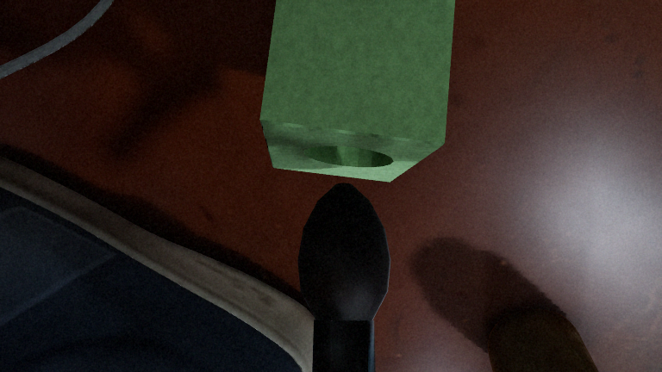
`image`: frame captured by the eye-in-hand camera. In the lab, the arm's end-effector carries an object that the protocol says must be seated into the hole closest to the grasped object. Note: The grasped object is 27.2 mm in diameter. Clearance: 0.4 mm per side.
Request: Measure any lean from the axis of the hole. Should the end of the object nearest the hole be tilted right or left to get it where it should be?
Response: right
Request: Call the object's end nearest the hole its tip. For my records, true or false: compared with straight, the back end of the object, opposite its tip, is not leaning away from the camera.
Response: True
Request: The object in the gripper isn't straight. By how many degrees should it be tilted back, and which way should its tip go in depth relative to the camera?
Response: 7.6°, tip toward the camera
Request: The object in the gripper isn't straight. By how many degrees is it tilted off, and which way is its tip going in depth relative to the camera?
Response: 7.6°, tip away from the camera
